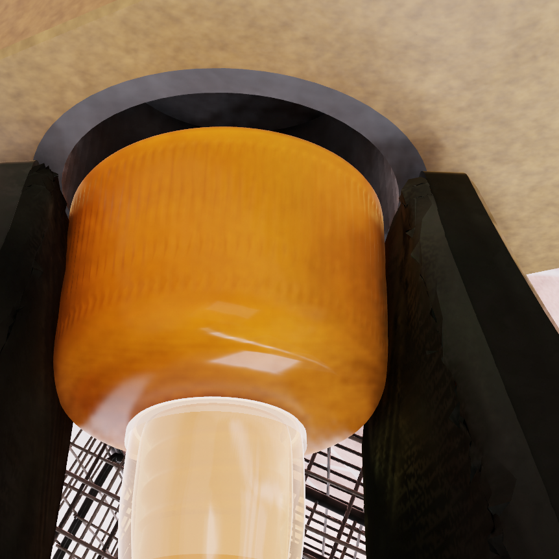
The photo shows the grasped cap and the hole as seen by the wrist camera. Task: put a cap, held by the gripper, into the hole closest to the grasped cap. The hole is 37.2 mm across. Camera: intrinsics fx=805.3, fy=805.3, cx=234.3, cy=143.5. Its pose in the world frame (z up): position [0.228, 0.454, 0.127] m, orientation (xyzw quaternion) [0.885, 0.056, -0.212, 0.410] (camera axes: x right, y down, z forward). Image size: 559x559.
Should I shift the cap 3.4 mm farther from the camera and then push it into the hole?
Not yet. Tilt the cap's rear end 3° farther from the camera, pivoting on its leading end. Then make that move, and push it straight in.
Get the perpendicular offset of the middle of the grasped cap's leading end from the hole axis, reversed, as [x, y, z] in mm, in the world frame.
[-0.3, -3.4, 0.0]
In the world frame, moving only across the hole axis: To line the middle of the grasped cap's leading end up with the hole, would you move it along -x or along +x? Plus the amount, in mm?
0.3 mm -x
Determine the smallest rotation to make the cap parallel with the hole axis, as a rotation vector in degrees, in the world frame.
[2, -1, -1]
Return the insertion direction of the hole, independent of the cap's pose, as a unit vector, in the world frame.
[-0.38, 0.04, -0.93]
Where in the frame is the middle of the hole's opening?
x=229, y=205
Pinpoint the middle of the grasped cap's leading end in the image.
x=227, y=221
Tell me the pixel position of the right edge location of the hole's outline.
x=395, y=215
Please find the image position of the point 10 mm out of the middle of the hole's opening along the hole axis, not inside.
x=224, y=284
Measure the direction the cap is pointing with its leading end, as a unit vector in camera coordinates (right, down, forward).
[0.04, -0.75, 0.66]
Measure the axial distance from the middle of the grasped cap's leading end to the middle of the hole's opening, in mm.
4.4
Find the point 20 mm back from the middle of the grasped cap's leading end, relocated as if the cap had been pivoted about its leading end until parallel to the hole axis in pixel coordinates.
x=214, y=409
